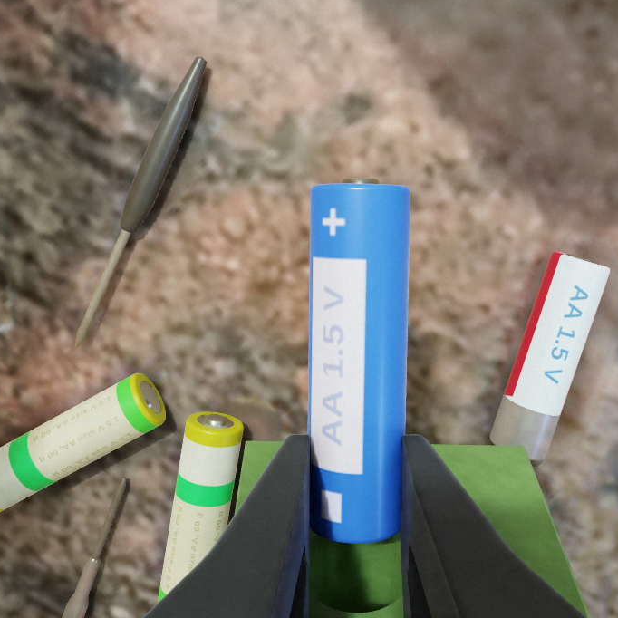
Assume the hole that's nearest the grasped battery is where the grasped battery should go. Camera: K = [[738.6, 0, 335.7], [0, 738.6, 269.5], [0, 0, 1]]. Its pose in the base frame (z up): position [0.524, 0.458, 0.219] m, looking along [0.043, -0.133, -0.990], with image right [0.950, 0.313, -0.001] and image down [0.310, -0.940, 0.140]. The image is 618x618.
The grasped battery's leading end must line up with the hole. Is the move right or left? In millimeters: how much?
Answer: Right, 0.4 mm
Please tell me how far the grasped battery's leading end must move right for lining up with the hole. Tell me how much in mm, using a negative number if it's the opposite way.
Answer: 0.4
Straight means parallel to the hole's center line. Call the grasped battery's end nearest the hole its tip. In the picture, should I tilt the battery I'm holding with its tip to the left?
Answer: Yes
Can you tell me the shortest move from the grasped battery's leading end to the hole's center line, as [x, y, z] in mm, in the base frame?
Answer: [0.4, 0.1, -0.1]
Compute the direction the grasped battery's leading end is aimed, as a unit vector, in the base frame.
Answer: [0.30, -0.95, 0.07]
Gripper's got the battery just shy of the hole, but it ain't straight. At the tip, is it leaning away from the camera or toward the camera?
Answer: Toward
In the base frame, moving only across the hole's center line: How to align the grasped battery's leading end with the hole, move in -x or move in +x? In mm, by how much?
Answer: +x, 0.4 mm
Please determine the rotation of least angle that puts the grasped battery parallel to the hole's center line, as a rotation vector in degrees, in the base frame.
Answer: [20, 6, -1]
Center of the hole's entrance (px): (355, 565)
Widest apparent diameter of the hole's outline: 113 px
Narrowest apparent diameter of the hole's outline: 88 px
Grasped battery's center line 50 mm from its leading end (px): (360, 181)
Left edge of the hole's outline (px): (298, 561)
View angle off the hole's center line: 43.5°
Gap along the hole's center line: 7.8 mm
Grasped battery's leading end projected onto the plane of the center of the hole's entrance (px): (352, 566)
